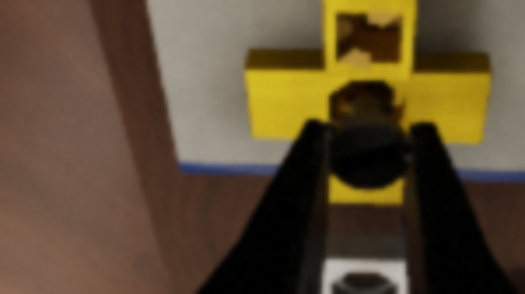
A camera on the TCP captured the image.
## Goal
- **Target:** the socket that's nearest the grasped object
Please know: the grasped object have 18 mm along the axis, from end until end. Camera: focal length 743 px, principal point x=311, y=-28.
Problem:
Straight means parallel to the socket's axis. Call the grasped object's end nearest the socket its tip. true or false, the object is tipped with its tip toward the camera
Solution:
false

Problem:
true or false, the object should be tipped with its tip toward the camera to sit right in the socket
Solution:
true

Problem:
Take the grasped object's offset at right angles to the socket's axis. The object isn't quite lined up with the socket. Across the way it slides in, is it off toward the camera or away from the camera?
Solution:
toward
